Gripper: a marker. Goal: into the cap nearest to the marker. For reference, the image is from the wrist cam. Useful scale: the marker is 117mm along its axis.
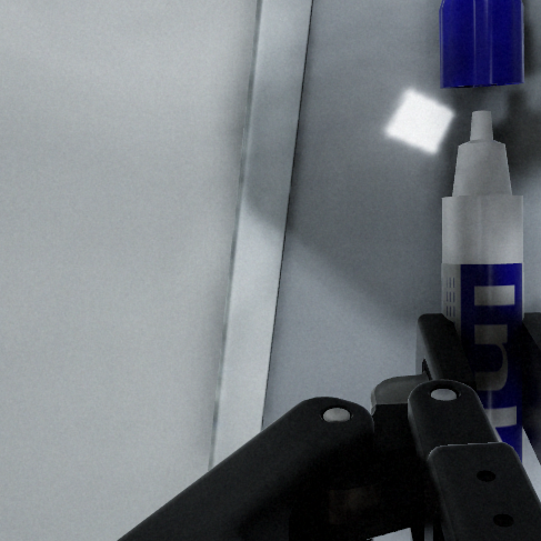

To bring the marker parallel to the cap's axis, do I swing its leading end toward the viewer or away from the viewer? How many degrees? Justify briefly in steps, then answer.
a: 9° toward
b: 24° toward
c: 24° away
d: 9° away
If it were straight, the marker would be seen about 90° from end-on
It's seen about 81° from end-on
Its tail end leans 90 - 81 = 9° toward the viewer, so its leading end points away from the viewer
So: a

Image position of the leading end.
[481, 112]

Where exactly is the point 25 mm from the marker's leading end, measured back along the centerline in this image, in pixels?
[481, 227]

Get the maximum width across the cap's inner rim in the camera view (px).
68

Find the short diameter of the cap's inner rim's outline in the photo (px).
2

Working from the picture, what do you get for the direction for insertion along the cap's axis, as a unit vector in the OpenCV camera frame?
[-0.05, -0.97, -0.22]

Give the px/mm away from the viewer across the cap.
0.1

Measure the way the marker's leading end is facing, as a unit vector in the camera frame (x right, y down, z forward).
[-0.01, -1.00, -0.06]

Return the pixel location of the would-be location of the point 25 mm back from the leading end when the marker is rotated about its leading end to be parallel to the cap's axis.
[483, 225]

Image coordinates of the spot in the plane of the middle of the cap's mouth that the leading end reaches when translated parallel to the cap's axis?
[481, 84]
